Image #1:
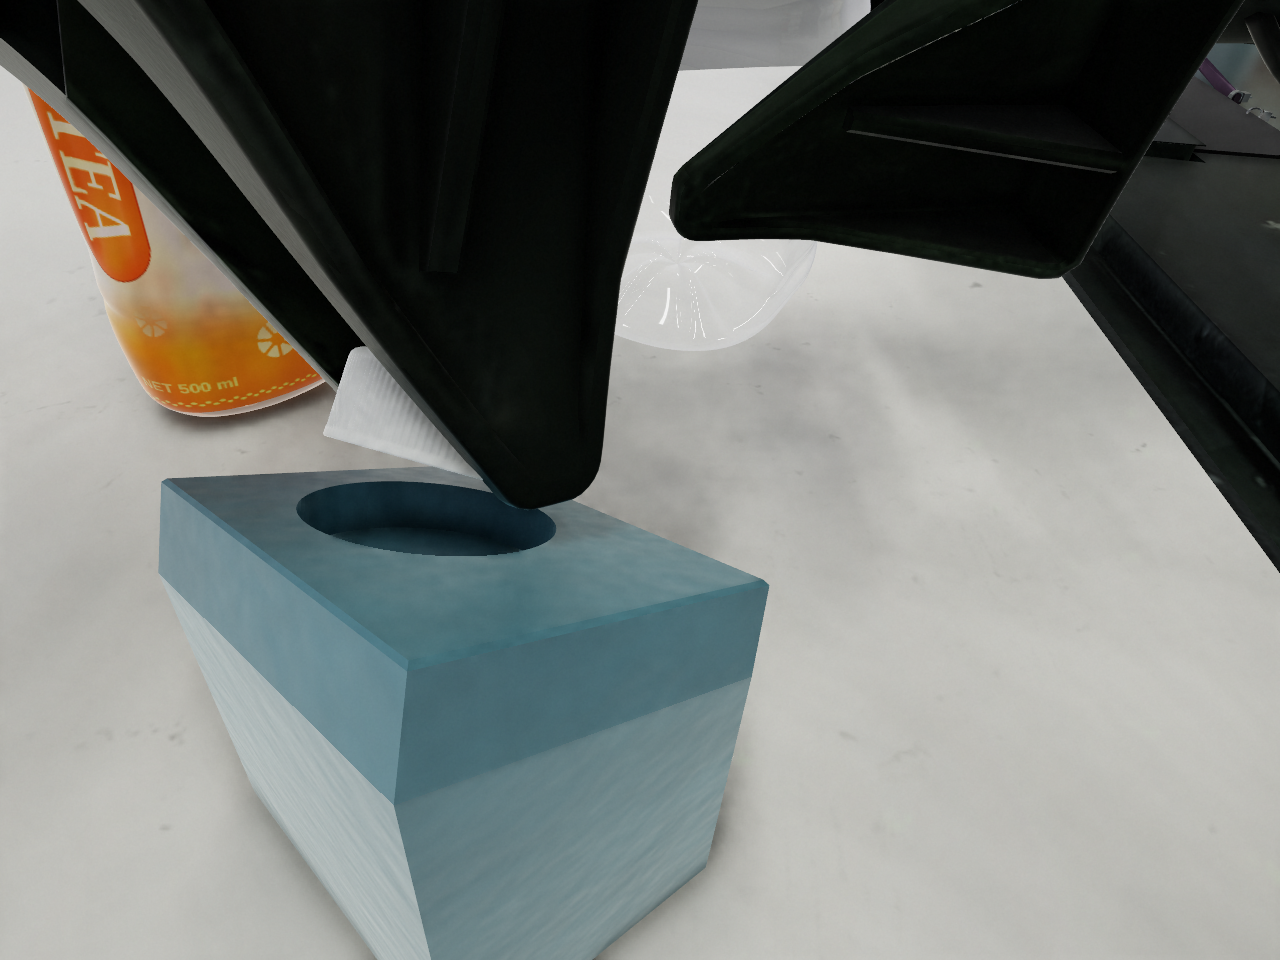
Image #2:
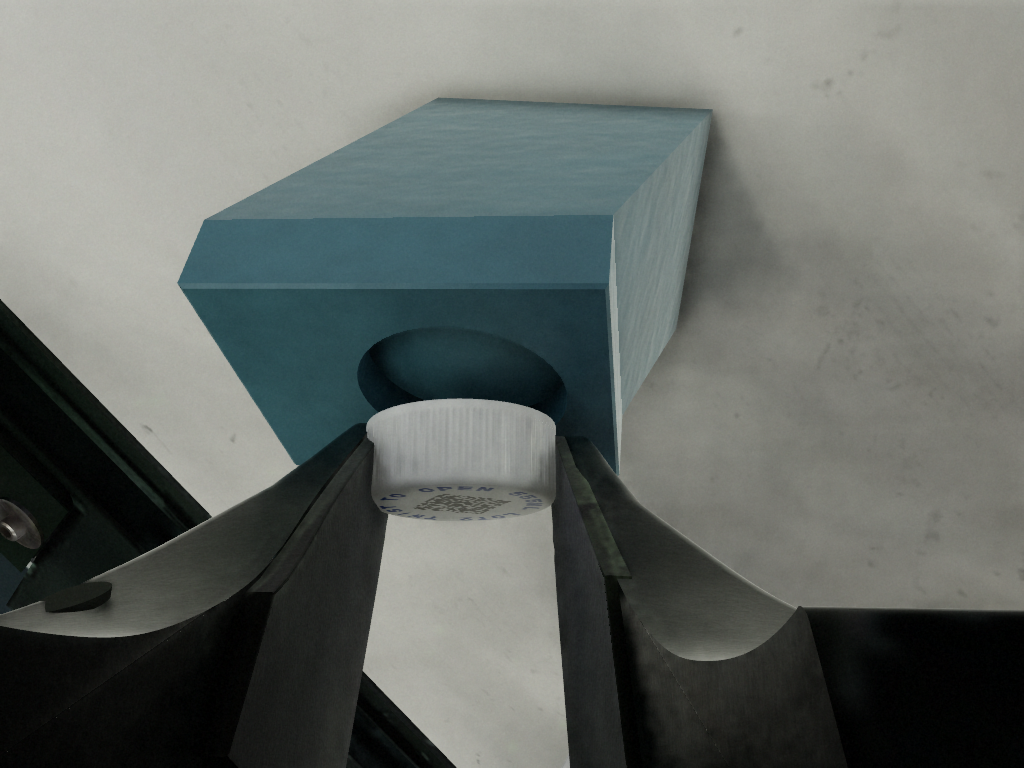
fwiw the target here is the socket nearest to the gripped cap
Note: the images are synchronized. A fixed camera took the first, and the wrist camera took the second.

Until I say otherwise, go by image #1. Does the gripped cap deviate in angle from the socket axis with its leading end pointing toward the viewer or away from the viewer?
toward
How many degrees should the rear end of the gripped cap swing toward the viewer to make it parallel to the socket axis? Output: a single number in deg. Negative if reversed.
13
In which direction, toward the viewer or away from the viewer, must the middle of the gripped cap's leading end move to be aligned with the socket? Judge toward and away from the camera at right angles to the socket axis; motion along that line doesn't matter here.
toward
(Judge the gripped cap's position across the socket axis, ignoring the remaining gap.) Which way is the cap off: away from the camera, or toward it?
away
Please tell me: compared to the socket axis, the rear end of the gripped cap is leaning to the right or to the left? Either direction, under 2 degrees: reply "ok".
right
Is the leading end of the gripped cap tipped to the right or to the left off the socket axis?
left
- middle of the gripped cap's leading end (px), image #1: (435, 466)
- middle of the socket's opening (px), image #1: (431, 514)
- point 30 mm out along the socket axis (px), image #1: (453, 294)
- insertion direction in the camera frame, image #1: [-0.15, 0.97, 0.21]
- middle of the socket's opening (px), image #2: (462, 392)
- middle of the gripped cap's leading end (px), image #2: (461, 428)
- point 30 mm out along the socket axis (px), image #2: (432, 562)
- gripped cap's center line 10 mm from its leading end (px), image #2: (461, 489)
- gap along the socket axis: 6.6 mm
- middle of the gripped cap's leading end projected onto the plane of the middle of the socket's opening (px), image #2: (467, 394)
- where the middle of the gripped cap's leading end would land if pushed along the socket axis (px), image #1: (430, 512)
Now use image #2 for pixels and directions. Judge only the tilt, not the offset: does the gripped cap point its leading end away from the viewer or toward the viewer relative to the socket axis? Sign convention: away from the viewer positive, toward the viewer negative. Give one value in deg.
-14
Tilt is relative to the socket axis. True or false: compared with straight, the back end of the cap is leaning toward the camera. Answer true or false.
false
